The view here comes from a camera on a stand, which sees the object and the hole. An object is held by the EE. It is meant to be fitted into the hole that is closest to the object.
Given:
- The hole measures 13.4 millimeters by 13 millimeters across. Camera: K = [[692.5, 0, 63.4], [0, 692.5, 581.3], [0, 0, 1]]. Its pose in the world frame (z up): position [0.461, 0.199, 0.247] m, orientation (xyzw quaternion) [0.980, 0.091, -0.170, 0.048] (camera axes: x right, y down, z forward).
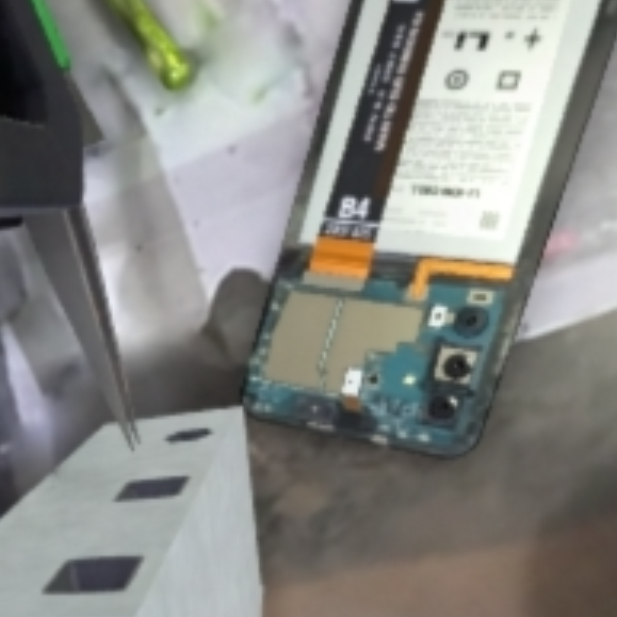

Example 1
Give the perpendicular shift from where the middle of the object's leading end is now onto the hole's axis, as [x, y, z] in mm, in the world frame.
[1.5, 1.1, -1.6]
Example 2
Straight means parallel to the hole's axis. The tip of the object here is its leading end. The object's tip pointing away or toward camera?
away
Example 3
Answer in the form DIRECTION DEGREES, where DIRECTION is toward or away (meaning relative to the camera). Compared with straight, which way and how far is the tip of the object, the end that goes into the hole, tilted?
away 14
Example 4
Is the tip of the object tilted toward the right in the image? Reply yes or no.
yes
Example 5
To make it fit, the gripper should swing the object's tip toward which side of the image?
Left
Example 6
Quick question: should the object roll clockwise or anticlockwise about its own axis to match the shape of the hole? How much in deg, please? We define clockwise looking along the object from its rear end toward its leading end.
Can't tell exactly from this view: somewhere between 21 degrees clockwise and 20 degrees anticlockwise. A closer look or another angle would help.
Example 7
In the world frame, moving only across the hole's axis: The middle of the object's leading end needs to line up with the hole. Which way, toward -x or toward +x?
+x
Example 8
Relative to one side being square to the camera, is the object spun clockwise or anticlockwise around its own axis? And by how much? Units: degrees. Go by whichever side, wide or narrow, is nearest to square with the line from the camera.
Can't tell exactly from this view: probably between 67 degrees clockwise and 27 degrees clockwise. A closer look or another angle would help.
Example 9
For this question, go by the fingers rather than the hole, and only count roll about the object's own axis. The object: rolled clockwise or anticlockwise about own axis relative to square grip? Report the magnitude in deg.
Unclear from this view: somewhere between 33 degrees clockwise and 8 degrees anticlockwise. I'd look again from closer, or from another side.
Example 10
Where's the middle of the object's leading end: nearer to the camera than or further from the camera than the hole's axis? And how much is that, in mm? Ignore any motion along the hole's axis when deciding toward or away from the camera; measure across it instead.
Unclear from this view: probably between 4.0 mm nearer and 6.0 mm further. A closer look or another angle would help.
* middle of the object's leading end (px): (136, 447)
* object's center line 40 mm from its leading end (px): (70, 257)
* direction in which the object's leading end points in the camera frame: [0.35, 0.73, 0.58]
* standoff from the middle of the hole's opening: 9.8 mm
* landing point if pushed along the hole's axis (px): (143, 491)
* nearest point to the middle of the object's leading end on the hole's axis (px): (145, 444)
